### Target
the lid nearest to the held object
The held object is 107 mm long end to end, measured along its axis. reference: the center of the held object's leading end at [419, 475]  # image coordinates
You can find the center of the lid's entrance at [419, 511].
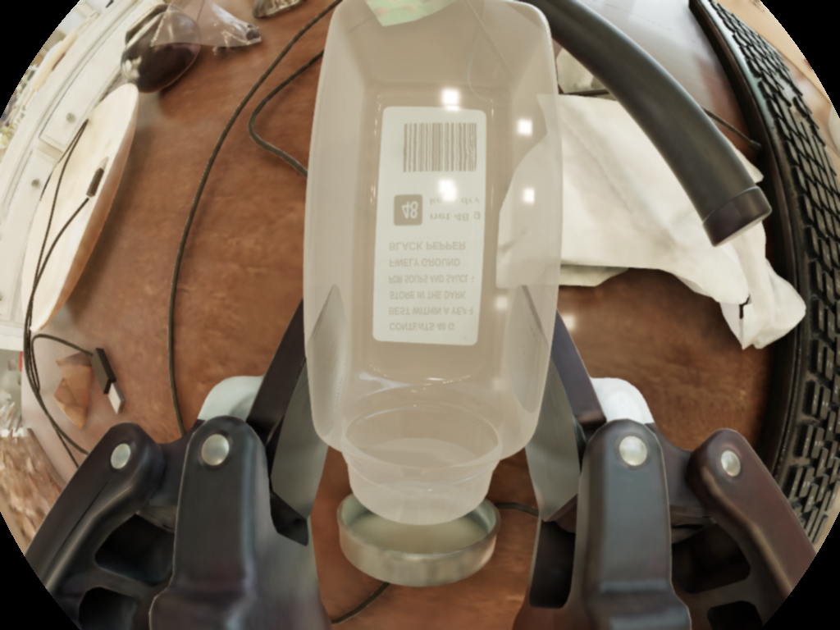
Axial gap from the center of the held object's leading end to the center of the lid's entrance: 12.8 mm
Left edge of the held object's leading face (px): [350, 469]
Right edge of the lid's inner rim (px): [494, 512]
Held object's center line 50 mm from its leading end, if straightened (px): [429, 284]
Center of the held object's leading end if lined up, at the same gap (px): [421, 471]

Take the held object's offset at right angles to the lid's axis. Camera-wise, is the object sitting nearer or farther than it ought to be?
nearer

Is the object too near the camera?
Yes
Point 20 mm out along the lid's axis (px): [423, 446]
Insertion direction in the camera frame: [-0.05, 0.99, -0.13]
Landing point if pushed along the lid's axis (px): [417, 516]
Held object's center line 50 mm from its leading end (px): [430, 278]

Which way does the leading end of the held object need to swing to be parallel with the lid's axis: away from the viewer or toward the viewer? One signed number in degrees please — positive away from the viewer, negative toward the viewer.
-18

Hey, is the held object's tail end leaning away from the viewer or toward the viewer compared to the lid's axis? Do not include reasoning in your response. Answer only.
Toward
